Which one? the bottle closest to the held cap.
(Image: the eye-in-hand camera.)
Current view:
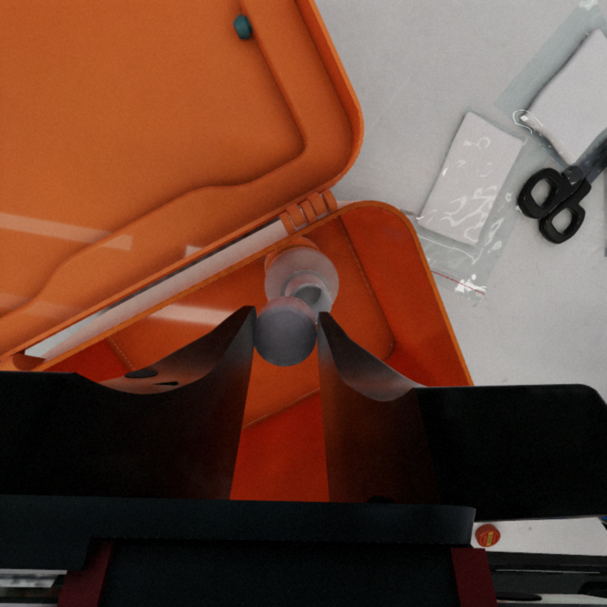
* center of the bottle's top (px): (309, 304)
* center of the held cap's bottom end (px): (286, 324)
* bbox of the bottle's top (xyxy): [287, 282, 332, 325]
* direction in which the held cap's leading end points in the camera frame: [-0.01, -0.19, 0.98]
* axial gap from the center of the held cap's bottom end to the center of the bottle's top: 10.5 mm
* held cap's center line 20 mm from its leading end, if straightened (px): (289, 342)
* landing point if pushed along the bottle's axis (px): (285, 317)
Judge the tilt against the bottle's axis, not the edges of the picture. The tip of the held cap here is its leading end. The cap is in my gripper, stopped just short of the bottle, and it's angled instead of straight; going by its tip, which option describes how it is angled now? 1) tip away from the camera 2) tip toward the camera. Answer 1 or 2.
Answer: 1
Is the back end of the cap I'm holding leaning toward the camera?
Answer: Yes.
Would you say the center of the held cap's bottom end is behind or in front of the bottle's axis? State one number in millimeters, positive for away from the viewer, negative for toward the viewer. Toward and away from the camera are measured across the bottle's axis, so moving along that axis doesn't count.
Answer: +3.0
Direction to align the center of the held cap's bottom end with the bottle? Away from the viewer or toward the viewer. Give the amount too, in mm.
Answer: toward, 3.0 mm
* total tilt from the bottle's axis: 9 deg
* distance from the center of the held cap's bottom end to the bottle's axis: 14.1 mm
